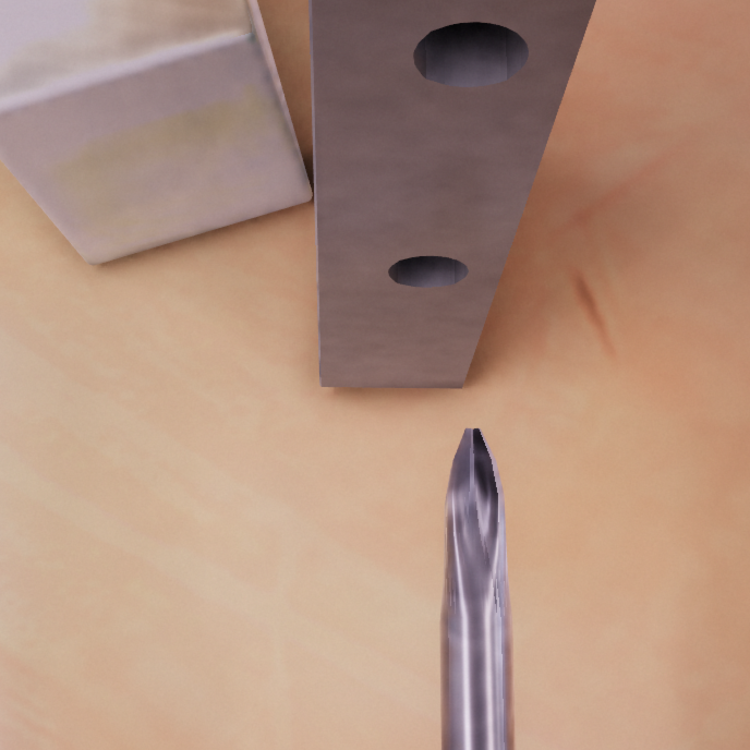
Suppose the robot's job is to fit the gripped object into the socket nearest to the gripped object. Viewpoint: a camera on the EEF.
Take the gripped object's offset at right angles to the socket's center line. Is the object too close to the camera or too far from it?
Too far

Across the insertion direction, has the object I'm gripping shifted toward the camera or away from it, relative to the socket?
It has shifted away from the camera.

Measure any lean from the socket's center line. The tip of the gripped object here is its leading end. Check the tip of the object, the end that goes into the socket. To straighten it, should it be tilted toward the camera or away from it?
Toward the camera

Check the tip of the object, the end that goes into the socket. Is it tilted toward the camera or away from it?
Away from it
